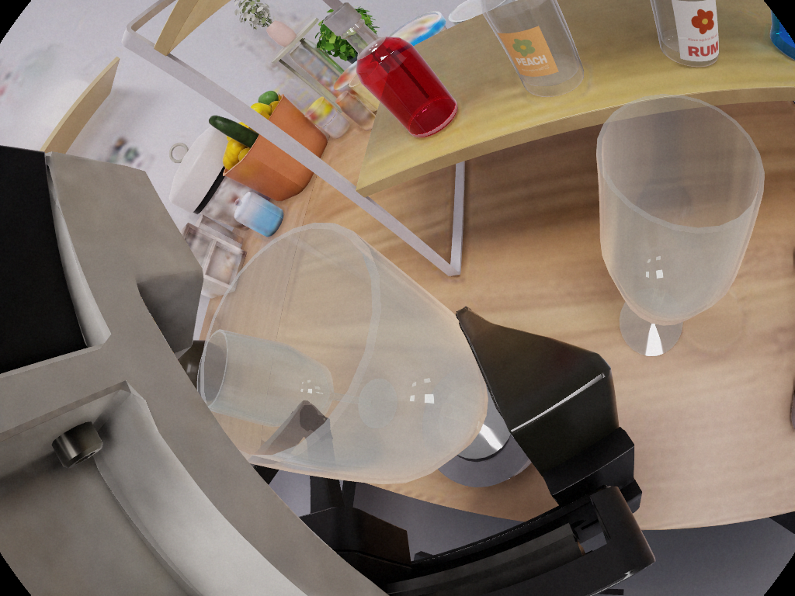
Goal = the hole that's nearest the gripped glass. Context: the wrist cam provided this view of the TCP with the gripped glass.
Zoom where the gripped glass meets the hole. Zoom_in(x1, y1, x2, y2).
zoom_in(220, 136, 680, 596)
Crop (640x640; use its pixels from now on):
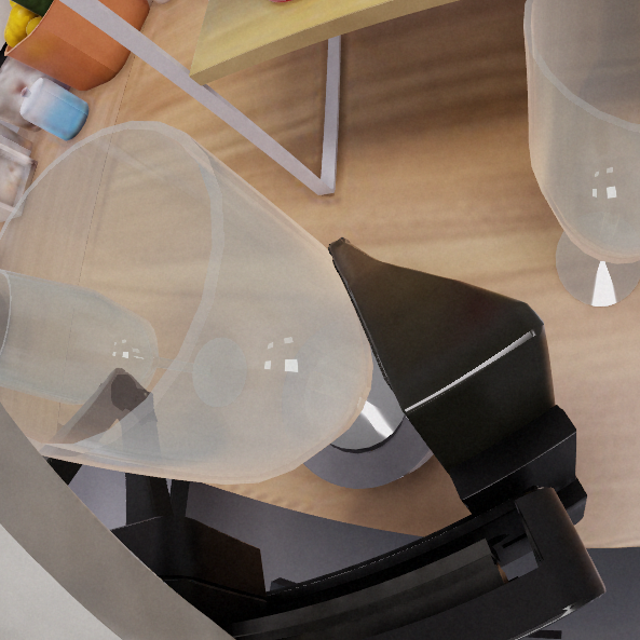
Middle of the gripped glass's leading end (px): (355, 396)
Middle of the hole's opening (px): (356, 401)
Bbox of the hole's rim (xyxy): [309, 349, 407, 453]
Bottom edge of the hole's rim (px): (352, 453)
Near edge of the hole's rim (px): (407, 402)
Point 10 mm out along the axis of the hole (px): (349, 401)
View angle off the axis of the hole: 23.5°
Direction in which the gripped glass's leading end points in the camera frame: [0.45, 0.43, 0.78]
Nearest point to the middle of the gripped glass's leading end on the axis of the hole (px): (336, 400)
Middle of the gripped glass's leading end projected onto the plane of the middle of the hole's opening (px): (373, 396)
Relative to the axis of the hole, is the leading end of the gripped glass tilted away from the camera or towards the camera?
Away
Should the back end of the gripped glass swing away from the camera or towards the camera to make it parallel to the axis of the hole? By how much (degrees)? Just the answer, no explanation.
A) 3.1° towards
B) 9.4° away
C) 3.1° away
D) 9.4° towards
B
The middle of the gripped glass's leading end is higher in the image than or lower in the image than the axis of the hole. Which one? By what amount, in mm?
Higher, 3.1 mm
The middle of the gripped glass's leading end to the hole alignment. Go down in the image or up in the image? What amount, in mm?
Down, 3.1 mm
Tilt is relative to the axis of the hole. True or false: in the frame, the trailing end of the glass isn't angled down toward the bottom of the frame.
True
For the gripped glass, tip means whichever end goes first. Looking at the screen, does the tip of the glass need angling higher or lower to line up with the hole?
Higher
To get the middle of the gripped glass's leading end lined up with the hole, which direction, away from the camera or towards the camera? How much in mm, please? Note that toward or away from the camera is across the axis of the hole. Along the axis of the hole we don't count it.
Away, 11.0 mm
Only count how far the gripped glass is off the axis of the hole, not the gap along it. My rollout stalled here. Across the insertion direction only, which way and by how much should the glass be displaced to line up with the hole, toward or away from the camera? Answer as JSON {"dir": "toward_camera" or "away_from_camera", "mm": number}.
{"dir": "away_from_camera", "mm": 11.0}
